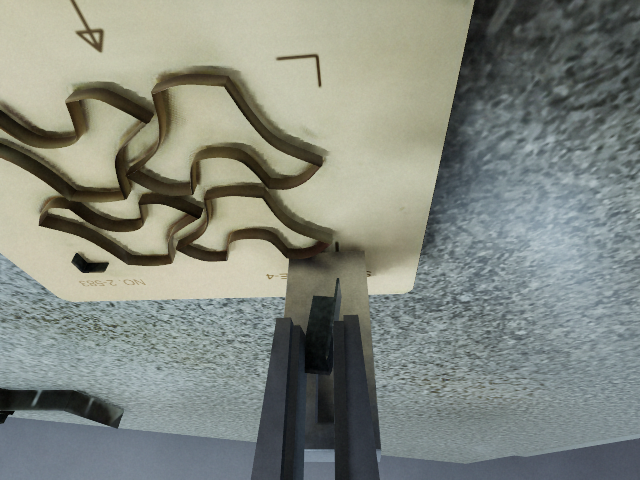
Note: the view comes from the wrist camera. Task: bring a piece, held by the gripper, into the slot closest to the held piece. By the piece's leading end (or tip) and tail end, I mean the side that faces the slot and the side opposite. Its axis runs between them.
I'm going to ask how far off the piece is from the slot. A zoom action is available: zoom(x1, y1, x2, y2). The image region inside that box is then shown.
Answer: zoom(190, 250, 420, 480)
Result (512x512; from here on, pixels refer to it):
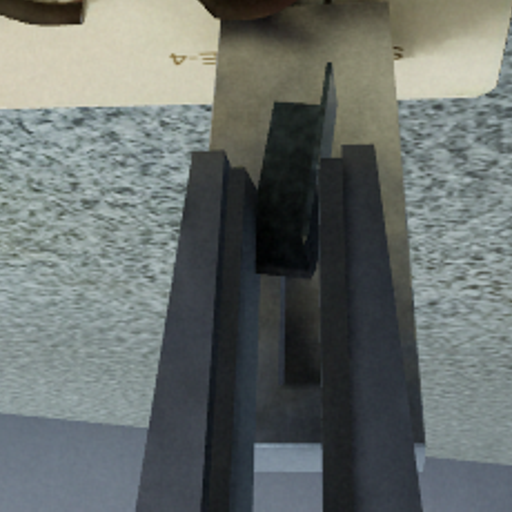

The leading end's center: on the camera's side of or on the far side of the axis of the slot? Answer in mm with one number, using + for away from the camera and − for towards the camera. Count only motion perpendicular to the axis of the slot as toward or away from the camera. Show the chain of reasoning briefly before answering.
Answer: Leading end at [293, 185], slot at [318, 289]
Gap along the axis ≈ 31.6 mm
Pushed straight in, it lands at [314, 266]
Its miss has a component of 23.3 px away from the camera
Scale that way ≈ 6.12 px/mm
Offset = 23.3 / 6.12 = 3.8 mm
Answer: 3.8

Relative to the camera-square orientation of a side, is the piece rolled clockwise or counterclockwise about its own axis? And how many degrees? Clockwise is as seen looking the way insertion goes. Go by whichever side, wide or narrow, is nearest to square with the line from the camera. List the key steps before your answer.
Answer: Across its leading end, its midline runs from [260, 182] to [328, 188]
Square to the camera, that would run from [260, 194] to [327, 176]
So it's rolled about 22° clockwise
Answer: Clockwise, 22°

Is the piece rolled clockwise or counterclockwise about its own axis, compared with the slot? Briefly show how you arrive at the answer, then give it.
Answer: Across its leading end, its midline runs from [260, 182] to [328, 188]
Matched to the slot, that would run from [259, 186] to [328, 184]
So it's rolled about 8° clockwise
Answer: Clockwise

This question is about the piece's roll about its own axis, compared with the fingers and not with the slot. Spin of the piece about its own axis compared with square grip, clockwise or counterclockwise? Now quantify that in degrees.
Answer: Clockwise, 8°

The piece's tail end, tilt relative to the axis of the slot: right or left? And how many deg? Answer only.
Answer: 0°

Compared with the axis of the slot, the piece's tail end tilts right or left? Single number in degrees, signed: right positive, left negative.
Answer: 0

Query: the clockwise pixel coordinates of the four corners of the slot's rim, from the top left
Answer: [282, 208], [354, 206], [361, 384], [278, 385]

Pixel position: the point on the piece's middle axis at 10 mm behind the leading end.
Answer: [285, 150]

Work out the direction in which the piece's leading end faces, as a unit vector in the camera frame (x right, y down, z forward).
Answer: [0.11, 0.64, 0.76]
